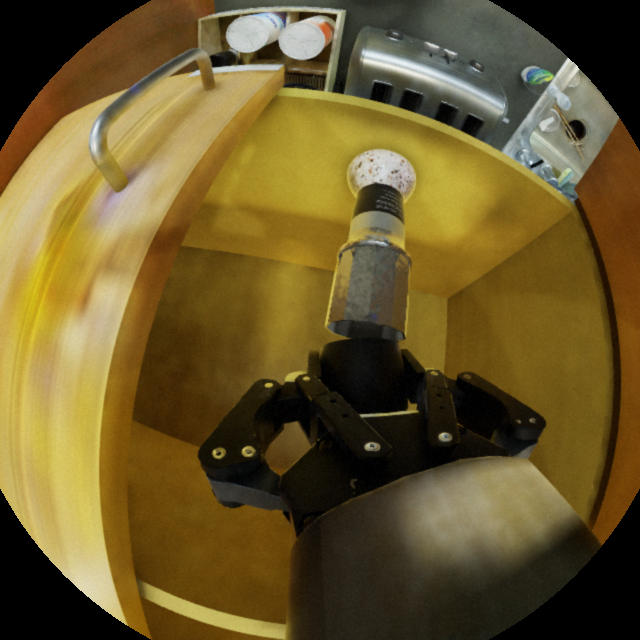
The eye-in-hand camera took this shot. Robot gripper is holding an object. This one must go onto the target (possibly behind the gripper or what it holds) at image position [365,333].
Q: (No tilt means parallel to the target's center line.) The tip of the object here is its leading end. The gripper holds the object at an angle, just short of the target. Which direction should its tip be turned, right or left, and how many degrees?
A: Right, 11 degrees

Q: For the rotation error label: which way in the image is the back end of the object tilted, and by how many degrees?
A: Right, 11°

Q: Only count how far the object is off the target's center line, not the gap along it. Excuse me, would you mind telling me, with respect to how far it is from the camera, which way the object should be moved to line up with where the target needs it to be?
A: Nearer the camera

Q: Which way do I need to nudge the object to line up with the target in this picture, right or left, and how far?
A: Right, 2 mm
